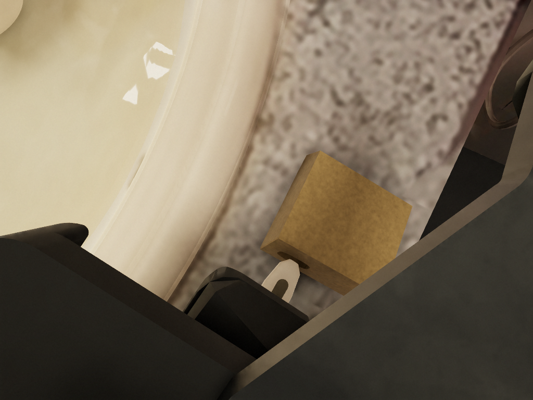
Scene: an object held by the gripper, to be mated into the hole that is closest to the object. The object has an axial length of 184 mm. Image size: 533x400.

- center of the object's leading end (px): x=293, y=261
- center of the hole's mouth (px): x=293, y=260

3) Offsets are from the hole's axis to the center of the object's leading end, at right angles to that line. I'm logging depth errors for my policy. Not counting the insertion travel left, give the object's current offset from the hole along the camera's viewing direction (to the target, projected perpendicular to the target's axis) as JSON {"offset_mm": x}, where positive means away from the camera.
{"offset_mm": -7}

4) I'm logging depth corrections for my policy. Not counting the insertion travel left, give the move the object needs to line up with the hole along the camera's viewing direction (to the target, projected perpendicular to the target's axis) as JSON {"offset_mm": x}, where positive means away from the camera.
{"offset_mm": 7}
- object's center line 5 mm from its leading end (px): x=287, y=272

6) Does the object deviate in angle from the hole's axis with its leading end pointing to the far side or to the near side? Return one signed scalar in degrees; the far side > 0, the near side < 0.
-6.2

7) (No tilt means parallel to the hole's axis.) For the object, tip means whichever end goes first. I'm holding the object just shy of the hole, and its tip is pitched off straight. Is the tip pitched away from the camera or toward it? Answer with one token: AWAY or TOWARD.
TOWARD

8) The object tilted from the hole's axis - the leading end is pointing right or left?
right
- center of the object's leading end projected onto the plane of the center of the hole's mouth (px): x=296, y=256
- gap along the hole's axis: 0.2 cm
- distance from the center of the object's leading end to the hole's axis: 0.7 cm
